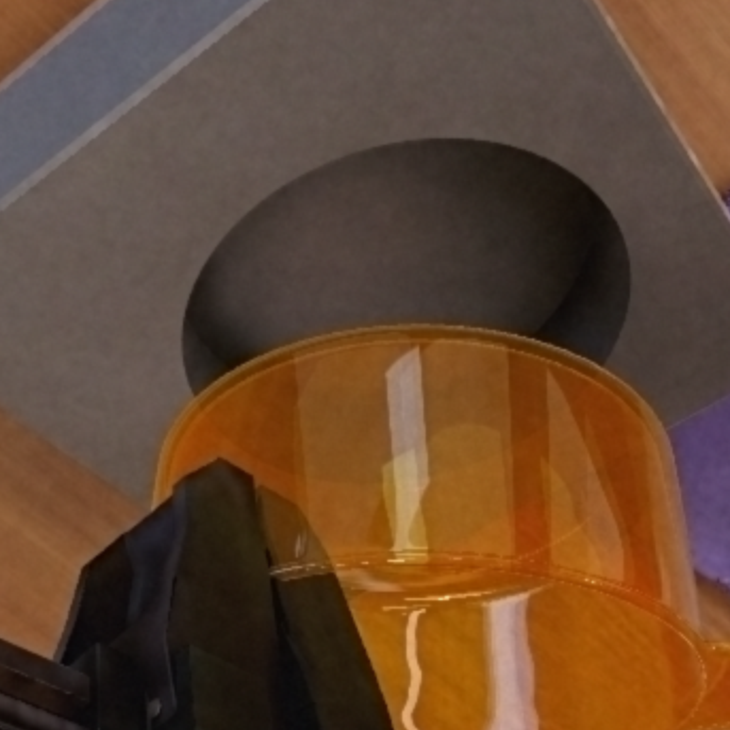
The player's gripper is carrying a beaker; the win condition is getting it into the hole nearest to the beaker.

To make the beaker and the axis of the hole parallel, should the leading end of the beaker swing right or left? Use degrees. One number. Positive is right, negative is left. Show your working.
Leading end at (411, 478)
30 mm back along its center line: (413, 648)
If it were straight, that would be at (450, 631)
The difference has a component of 40.1 px left
At about 6.83 px/mm, that's 40.1 / 6.83 = 5.9 mm
Its rear end leans asin(5.9 / 30) = 11° that way, so its leading end points right
Final answer: -11

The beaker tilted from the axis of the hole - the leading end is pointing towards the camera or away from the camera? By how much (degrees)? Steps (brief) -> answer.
If it were straight, the beaker would be seen about 50° from end-on
It's seen about 57° from end-on
Its rear end leans 57 - 50 = 7° away from the camera, so its leading end points towards the camera
Final answer: Towards, 7°

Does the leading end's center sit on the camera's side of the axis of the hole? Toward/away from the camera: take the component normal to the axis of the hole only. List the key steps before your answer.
Leading end at (411, 478), hole at (407, 333)
Gap along the axis ≈ 40.1 mm
Pushed straight in, it lands at (369, 312)
Its miss has a component of 30.3 px towards the camera
Scale that way ≈ 4.03 px/mm
Offset = 30.3 / 4.03 = 7.5 mm
Final answer: Yes
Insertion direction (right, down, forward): [-0.13, -0.76, 0.64]
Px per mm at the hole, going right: 5.5
